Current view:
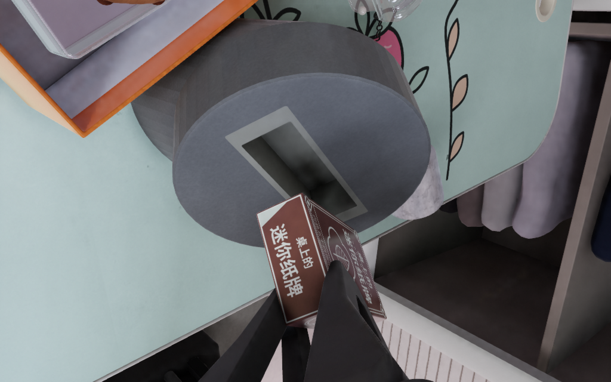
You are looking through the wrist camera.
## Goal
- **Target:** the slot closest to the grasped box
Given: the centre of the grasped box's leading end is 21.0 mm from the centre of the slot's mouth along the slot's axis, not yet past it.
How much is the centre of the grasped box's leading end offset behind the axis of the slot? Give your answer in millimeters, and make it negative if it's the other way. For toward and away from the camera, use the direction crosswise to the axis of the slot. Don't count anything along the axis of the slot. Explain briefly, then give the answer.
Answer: Leading end at [312, 222], slot at [304, 178]
Gap along the axis ≈ 21.0 mm
Pushed straight in, it lands at [304, 183]
Its miss has a component of 4.8 px away from the viewer
Scale that way ≈ 1.51 px/mm
Offset = 4.8 / 1.51 = 3.2 mm
Answer: 3.2
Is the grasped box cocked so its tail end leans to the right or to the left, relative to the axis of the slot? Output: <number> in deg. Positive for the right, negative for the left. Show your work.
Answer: Leading end at [312, 222]
20 mm back along its center line: [326, 269]
If it were straight, that would be at [319, 265]
The difference has a component of 6.0 px to the right
At about 2.61 px/mm, that's 6.0 / 2.61 = 2.3 mm
Its tail end leans asin(2.3 / 20) = 7° that way, so its leading end points to the left
Answer: 7
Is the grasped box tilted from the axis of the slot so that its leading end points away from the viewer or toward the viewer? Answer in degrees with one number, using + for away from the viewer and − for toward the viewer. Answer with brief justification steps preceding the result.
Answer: If it were straight, the grasped box would be seen about 55° from end-on
It's seen about 69° from end-on
Its tail end leans 69 - 55 = 14° away from the viewer, so its leading end points toward the viewer
Answer: -14
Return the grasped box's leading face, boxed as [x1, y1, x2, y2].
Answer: [255, 191, 356, 246]
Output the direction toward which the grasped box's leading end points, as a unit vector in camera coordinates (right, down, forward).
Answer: [-0.27, -0.87, 0.41]
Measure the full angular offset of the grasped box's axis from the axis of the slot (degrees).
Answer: 16°
